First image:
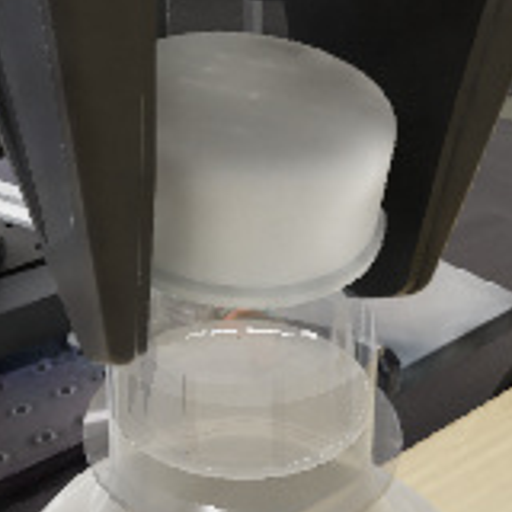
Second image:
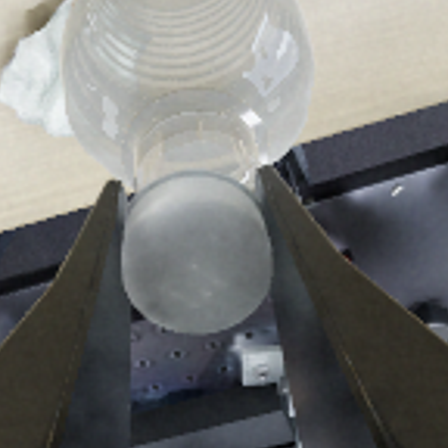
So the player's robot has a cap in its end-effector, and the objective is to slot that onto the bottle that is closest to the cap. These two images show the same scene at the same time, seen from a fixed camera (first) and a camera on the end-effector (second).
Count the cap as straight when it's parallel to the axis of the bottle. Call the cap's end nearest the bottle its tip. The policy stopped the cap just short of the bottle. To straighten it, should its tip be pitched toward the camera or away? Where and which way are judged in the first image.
Its tip should be pitched toward the camera.

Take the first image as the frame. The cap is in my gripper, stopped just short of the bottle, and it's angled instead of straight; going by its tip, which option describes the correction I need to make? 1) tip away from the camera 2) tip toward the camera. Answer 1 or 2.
2

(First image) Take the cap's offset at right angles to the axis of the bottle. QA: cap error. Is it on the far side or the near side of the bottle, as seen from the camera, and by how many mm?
Far side, 6.0 mm

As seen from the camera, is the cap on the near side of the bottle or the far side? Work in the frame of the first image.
far

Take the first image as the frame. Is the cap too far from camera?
Yes

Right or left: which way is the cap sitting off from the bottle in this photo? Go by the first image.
left

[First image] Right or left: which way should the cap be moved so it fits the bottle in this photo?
right

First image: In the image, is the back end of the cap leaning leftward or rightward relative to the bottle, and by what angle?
Rightward, 6°

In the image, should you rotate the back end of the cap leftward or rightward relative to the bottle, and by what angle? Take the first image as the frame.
Leftward, 6°

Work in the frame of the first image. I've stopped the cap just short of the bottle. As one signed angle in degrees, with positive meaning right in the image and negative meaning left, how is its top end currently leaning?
6°
